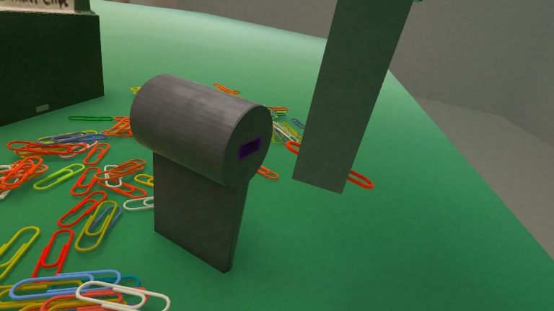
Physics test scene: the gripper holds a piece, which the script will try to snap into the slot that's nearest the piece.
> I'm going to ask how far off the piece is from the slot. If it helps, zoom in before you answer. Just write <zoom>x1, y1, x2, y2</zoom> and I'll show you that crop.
<zoom>160, 0, 390, 230</zoom>
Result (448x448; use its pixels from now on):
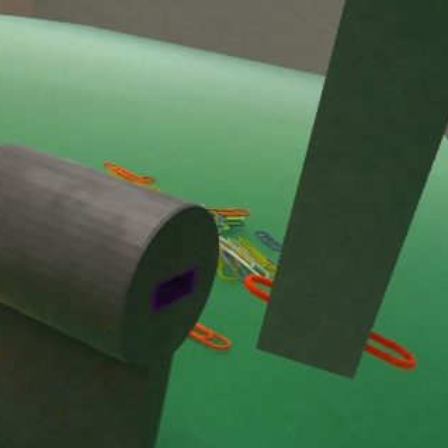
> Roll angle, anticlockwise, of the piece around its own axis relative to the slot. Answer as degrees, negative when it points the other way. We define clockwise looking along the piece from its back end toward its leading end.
-6
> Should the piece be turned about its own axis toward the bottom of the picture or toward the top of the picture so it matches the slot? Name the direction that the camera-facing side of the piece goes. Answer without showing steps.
down
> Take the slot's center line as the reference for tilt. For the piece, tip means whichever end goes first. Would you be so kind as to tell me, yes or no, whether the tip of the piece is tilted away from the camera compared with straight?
No
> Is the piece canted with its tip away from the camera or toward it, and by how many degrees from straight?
Tip toward the camera, 18°
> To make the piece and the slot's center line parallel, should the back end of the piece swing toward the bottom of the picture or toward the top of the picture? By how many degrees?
5 deg up
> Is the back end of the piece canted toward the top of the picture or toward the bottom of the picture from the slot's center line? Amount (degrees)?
5 deg down
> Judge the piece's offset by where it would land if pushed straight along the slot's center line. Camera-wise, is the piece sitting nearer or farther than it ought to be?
nearer
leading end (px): (243, 278)
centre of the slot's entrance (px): (175, 288)
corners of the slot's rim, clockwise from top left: (157, 285), (195, 269), (191, 291), (154, 309)
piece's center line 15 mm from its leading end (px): (336, 323)
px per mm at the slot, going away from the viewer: 2.7
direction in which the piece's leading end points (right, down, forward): [-0.89, -0.44, 0.06]
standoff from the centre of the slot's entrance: 13.6 mm
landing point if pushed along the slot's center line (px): (167, 249)
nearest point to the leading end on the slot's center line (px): (246, 317)
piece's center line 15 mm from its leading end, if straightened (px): (339, 314)
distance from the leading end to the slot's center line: 9.3 mm
